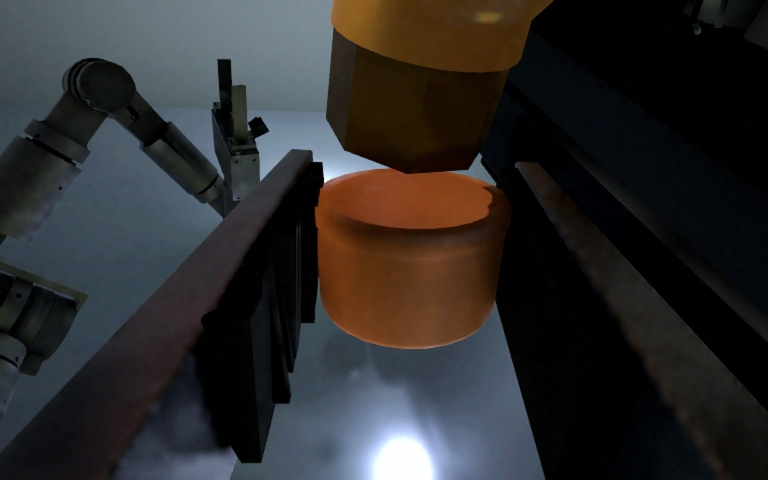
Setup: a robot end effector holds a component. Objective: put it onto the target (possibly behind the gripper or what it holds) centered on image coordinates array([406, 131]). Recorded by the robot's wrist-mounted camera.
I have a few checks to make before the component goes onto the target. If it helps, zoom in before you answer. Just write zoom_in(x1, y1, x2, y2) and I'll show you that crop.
zoom_in(270, 60, 650, 440)
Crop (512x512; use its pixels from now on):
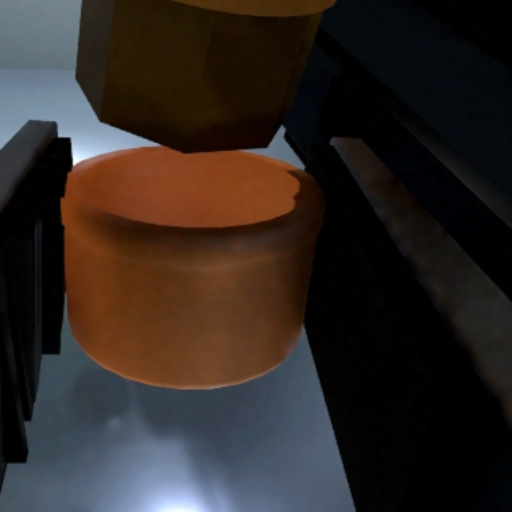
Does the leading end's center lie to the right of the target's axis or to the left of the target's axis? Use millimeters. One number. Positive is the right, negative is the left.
3.0
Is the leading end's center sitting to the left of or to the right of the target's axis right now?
right
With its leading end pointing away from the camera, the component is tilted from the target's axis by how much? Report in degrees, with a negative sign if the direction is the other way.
14
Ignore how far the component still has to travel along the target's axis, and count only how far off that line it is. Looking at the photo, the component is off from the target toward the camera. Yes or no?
Yes
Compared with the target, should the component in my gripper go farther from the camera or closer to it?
It should go farther from the camera.
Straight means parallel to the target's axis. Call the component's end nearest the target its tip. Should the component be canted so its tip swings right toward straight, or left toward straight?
Right
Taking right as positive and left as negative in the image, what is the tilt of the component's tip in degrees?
-10°
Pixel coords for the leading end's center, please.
[190, 182]
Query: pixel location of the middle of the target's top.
[184, 96]
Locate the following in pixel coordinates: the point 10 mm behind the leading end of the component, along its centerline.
[186, 258]
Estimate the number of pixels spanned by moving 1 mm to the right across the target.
8.4
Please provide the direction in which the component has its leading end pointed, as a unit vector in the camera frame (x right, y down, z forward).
[0.02, -0.91, -0.42]
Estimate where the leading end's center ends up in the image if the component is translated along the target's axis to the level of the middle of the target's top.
[203, 131]
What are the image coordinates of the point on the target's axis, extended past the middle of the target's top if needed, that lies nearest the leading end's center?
[173, 146]
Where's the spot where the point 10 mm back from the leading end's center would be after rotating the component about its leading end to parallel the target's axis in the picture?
[174, 246]
